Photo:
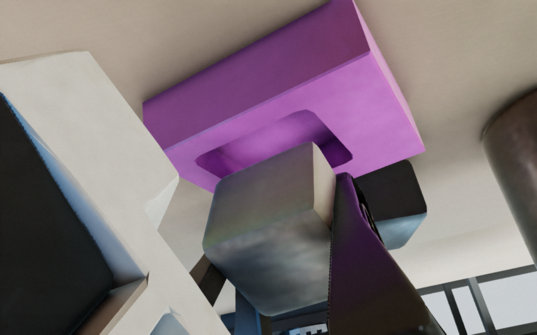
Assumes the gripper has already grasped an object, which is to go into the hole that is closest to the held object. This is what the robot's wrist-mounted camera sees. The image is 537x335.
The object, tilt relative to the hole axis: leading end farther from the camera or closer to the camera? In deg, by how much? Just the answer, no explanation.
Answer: 26 degrees farther
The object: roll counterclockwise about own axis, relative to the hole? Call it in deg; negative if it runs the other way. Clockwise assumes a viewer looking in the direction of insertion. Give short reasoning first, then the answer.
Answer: Across its leading end, its midline runs from (245, 212) to (337, 176)
Matched to the hole, that would run from (245, 212) to (337, 176)
So it's rolled about 0°
Answer: 0
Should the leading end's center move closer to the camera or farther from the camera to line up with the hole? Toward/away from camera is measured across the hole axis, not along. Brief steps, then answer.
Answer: Leading end at (289, 195), hole at (277, 159)
Gap along the axis ≈ 10.5 mm
Pushed straight in, it lands at (284, 170)
Its miss has a component of 11.7 px farther from the camera
Scale that way ≈ 1.28 px/mm
Offset = 11.7 / 1.28 = 9.1 mm
Answer: Closer
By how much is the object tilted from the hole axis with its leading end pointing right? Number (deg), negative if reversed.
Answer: 9
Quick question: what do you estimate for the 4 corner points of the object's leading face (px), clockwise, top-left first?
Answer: (217, 177), (312, 136), (359, 212), (270, 243)
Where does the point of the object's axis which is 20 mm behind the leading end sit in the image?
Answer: (288, 235)
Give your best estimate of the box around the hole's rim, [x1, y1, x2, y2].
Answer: [188, 105, 356, 198]
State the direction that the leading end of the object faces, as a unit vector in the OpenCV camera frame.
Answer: [0.06, -0.61, 0.79]
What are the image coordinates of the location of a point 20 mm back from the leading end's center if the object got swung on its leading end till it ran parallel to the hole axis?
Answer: (300, 247)
